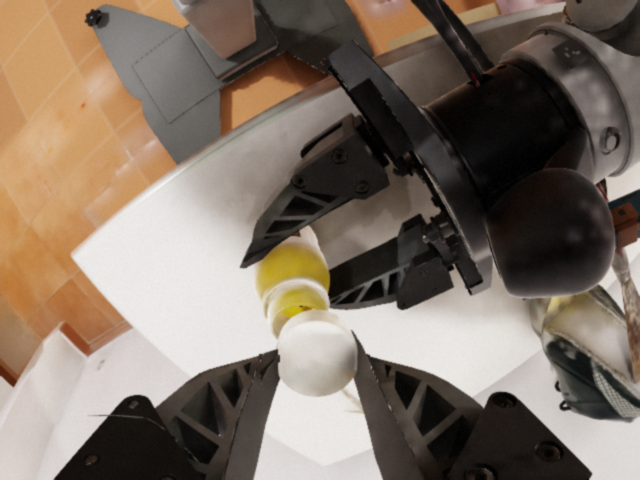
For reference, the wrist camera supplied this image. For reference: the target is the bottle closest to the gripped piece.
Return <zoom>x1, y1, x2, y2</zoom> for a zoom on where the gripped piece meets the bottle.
<zoom>220, 280, 380, 440</zoom>
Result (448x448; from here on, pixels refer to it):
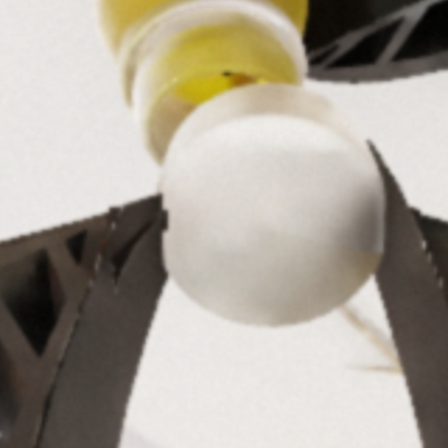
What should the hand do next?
Swing the gripped piece's tail end 4.1 degrees right and 25.6 degrees to the far side, pivoting on its leading end. Move the gripped piece 4.7 mm left and 0.9 mm to the near side. Then guide it straight on.
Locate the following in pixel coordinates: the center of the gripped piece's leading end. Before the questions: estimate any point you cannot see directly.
(269, 184)
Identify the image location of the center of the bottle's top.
(227, 133)
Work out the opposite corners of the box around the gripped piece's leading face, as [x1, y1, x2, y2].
[162, 82, 375, 278]
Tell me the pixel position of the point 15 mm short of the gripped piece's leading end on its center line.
(271, 224)
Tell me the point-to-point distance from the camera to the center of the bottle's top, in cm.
13.4 cm
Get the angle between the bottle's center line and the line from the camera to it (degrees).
42.3 degrees
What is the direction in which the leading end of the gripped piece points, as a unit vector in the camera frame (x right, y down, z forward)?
[-0.03, -0.01, 1.00]
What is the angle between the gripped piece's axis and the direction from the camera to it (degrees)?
20.8 degrees
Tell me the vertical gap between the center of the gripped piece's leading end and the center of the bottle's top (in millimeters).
11.8 mm
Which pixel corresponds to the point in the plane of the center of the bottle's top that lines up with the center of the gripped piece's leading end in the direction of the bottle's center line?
(257, 132)
